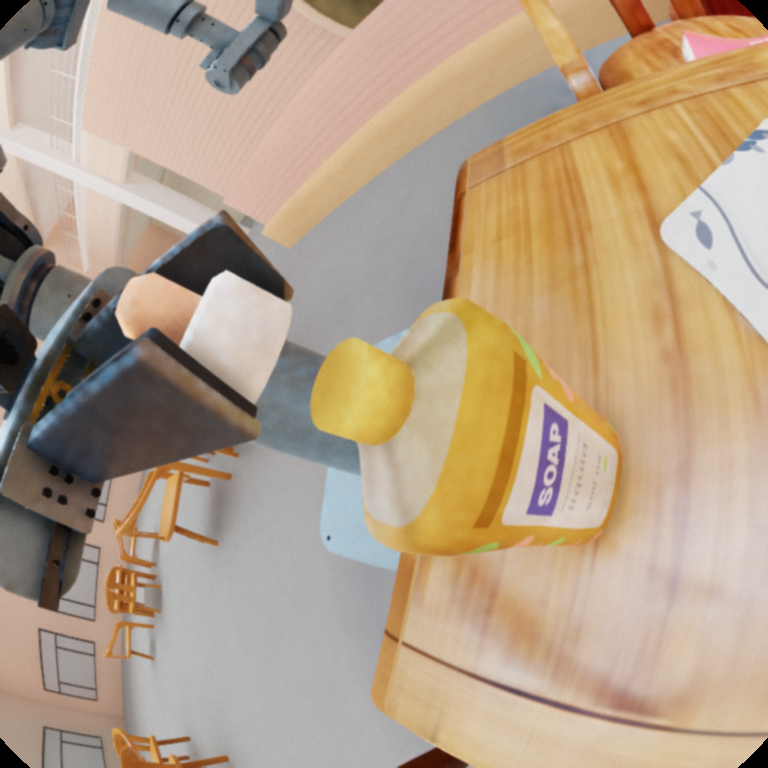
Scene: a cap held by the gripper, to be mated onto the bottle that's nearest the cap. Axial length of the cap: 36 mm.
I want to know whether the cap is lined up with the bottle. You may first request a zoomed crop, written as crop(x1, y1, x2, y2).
crop(40, 120, 430, 510)
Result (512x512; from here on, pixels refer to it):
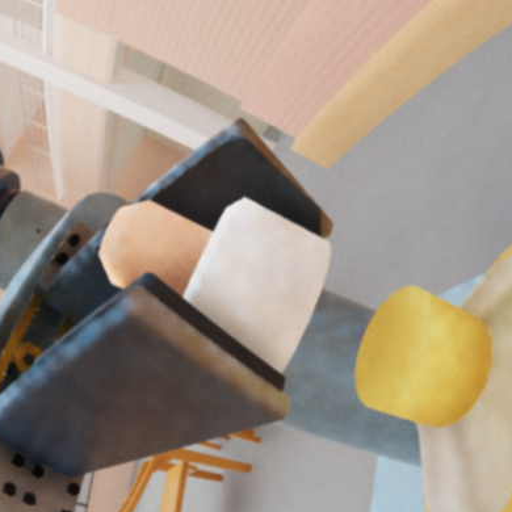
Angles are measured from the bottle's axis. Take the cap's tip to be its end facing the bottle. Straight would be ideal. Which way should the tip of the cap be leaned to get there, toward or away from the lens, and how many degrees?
Away from the lens, 5°
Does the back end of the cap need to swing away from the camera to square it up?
No
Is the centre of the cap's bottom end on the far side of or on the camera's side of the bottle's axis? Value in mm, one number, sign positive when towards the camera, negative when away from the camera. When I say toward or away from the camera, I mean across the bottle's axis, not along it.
-4.9
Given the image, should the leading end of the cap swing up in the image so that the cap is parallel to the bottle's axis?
Yes
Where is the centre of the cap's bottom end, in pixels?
[288, 316]
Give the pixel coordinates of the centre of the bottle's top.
[389, 345]
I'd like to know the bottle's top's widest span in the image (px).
131 px
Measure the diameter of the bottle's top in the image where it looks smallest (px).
64 px
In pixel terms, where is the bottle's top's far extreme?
[363, 335]
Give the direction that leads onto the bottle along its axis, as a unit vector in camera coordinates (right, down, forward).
[0.74, 0.33, 0.59]
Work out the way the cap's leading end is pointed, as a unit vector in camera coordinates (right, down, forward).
[0.76, 0.38, 0.52]
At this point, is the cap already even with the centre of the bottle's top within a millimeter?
No
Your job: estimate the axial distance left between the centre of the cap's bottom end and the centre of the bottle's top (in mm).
19.4 mm
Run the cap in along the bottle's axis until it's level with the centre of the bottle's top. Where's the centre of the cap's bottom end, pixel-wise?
[374, 351]
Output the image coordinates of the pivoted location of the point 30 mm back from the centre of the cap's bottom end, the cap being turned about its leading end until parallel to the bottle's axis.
[136, 253]
